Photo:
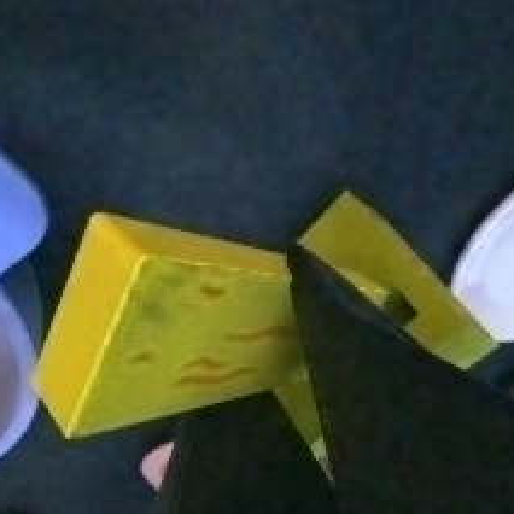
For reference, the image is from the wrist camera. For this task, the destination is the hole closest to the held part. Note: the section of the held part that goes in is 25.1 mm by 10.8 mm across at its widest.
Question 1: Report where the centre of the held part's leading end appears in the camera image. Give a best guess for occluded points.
(347, 322)

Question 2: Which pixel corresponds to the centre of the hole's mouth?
(364, 330)

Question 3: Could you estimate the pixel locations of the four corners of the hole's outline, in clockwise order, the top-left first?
(318, 343), (390, 279), (418, 313), (339, 379)

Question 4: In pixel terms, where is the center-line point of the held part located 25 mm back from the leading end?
(300, 323)

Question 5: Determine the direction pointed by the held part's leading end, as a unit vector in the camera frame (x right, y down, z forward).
[0.58, 0.02, 0.81]

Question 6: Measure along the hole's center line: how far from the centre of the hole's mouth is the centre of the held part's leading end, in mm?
5 mm

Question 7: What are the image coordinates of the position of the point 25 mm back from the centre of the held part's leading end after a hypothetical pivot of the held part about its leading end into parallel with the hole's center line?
(288, 295)

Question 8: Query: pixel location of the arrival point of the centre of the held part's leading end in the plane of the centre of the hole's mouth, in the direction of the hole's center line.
(357, 326)

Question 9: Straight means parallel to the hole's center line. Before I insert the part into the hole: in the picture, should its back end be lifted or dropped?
Lifted

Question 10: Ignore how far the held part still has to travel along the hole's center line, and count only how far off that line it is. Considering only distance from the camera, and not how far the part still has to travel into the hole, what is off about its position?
It is too far from the camera

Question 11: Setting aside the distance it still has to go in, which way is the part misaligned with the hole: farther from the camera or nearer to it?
Farther

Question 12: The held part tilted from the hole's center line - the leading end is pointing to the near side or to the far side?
far side

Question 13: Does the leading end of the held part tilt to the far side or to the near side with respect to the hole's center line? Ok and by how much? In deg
far side, 13°

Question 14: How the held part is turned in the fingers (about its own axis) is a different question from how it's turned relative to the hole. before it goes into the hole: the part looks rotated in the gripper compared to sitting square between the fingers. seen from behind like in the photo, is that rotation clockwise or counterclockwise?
counterclockwise

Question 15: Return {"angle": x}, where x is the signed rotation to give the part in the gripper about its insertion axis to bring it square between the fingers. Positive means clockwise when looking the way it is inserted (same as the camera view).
{"angle": 15}

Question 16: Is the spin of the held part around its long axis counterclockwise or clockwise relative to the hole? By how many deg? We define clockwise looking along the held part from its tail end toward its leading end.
counterclockwise, 15°

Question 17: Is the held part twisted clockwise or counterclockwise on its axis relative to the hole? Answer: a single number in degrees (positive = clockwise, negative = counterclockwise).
-15
